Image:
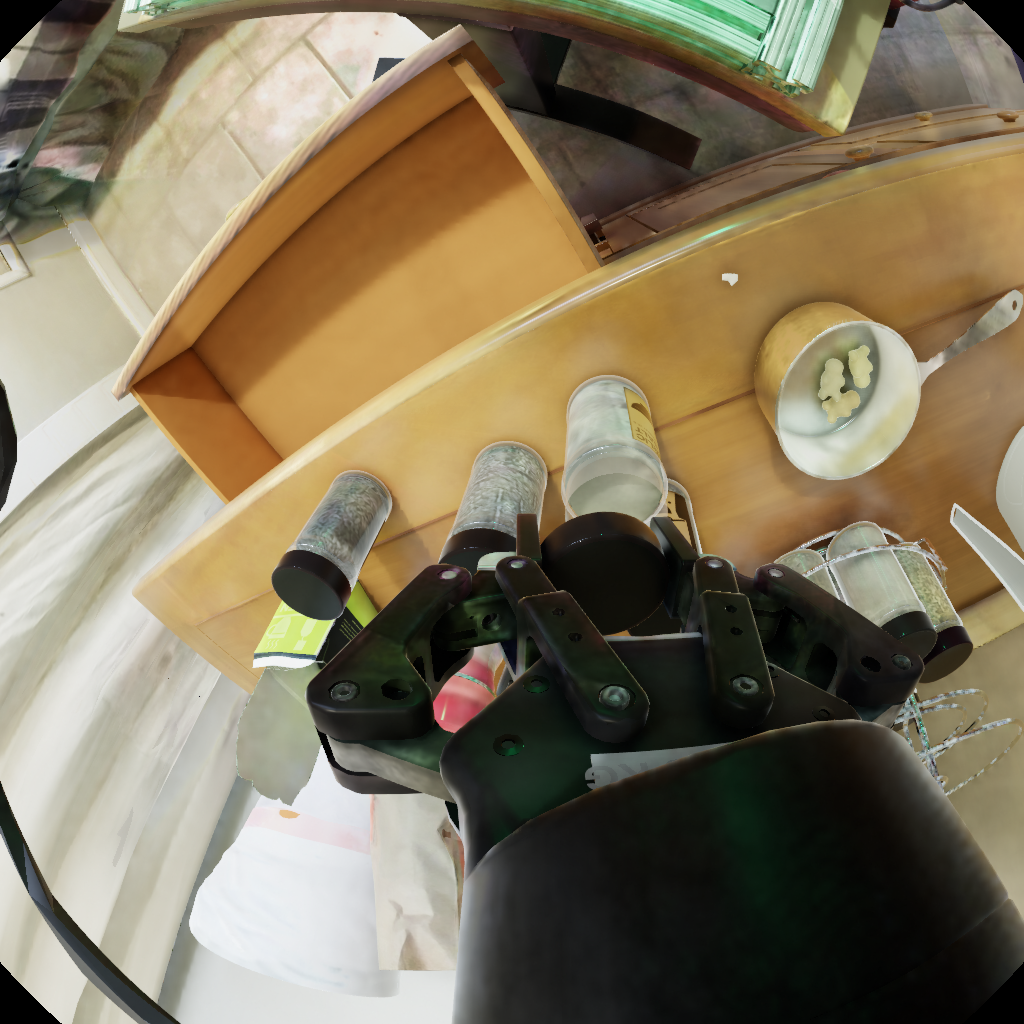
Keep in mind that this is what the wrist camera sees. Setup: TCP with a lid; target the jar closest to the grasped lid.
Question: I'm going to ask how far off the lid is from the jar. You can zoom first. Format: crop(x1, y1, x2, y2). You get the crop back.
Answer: crop(400, 420, 660, 680)
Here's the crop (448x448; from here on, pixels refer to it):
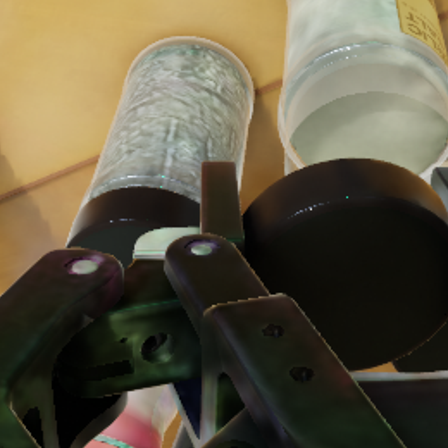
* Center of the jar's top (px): (370, 130)
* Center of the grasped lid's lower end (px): (342, 251)
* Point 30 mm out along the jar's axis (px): (375, 218)
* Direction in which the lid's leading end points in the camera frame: [0.00, -0.54, 0.84]
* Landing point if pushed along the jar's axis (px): (340, 134)
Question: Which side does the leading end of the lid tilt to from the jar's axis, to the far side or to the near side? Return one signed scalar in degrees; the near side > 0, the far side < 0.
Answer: -6
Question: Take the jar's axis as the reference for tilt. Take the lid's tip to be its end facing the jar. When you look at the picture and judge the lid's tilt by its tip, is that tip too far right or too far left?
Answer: The tip is too far left.
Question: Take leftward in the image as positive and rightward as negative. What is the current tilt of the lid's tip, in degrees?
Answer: 9°
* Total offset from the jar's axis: 7 mm
